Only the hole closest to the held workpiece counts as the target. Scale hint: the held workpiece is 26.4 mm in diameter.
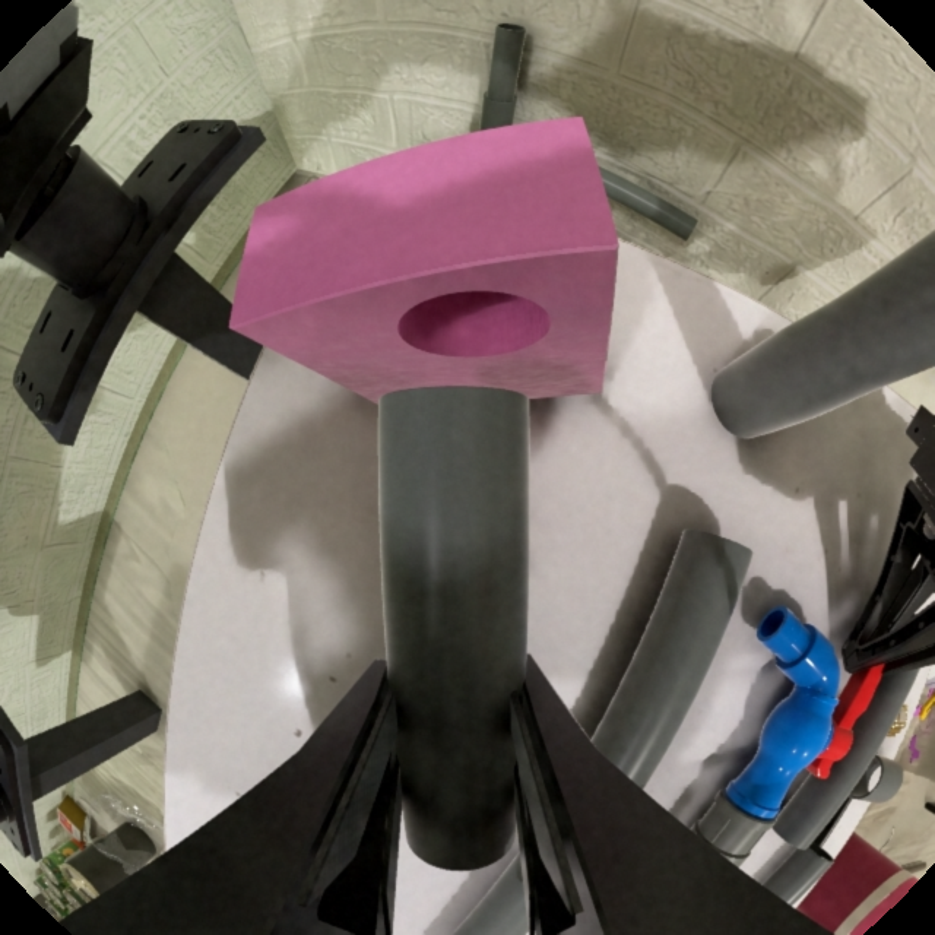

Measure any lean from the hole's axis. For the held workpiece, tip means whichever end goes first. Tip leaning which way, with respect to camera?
Toward the camera.

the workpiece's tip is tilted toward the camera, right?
yes

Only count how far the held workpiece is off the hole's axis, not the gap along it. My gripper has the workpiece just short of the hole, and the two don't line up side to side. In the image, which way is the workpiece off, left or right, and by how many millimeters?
Left, 4.3 mm

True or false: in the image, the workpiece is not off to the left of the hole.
False

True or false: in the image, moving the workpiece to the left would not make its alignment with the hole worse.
False

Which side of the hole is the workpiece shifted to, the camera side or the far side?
The camera side, 4.9 mm.

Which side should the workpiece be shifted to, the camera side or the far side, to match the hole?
The far side, 4.9 mm.

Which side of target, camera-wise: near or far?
Near.
